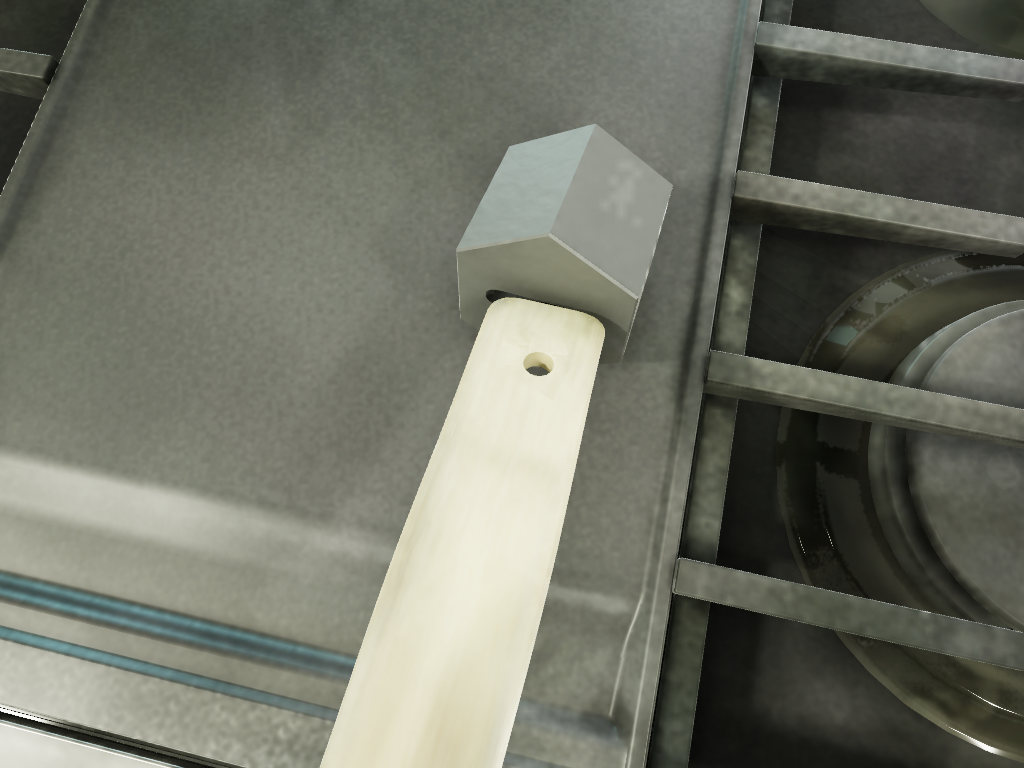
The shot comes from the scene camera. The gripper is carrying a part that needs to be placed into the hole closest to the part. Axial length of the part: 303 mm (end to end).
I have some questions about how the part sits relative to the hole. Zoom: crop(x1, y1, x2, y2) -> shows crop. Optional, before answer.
crop(220, 110, 780, 670)
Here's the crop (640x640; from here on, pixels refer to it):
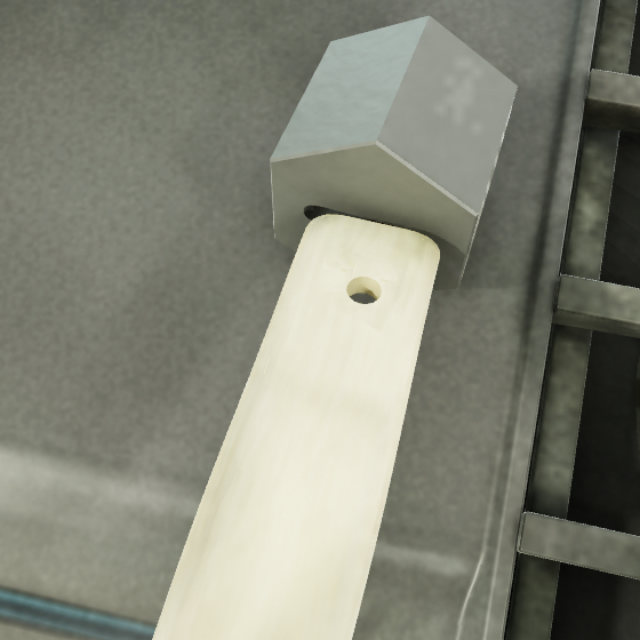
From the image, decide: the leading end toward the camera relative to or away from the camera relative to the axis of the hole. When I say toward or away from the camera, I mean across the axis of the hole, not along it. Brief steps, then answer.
Leading end at (376, 231), hole at (367, 228)
Gap along the axis ≈ 3.1 mm
Pushed straight in, it lands at (380, 219)
Its miss has a component of 12.8 px toward the camera
Scale that way ≈ 3.15 px/mm
Offset = 12.8 / 3.15 = 4.1 mm
Final answer: Toward
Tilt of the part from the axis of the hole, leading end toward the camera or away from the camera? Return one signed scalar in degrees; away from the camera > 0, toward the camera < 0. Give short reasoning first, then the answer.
If it were straight, the part would be seen about 52° from end-on
It's seen about 45° from end-on
Its back end leans 52 - 45 = 7° toward the camera, so its leading end points away from the camera
Final answer: 7
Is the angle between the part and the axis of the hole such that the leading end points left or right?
Left
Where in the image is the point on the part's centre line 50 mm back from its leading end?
(310, 448)
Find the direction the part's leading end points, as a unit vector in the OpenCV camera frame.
[0.24, -0.75, 0.62]
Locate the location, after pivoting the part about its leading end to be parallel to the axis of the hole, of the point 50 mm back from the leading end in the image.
(288, 455)
